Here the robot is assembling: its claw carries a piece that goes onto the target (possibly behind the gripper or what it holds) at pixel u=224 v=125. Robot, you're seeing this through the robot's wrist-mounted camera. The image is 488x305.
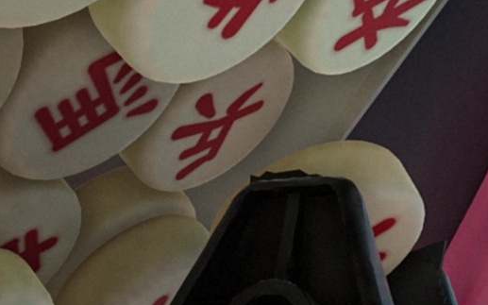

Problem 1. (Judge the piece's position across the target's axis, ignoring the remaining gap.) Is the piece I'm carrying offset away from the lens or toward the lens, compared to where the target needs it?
It's offset toward the lens.
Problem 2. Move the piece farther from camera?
Yes
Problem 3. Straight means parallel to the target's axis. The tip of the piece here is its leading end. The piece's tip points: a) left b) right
b
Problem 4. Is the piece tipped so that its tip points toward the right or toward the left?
Its tip points toward the right.
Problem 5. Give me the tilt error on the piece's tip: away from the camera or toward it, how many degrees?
Away from the camera, 9°
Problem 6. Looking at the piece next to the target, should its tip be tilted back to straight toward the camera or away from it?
Its tip should be tilted back toward the camera.
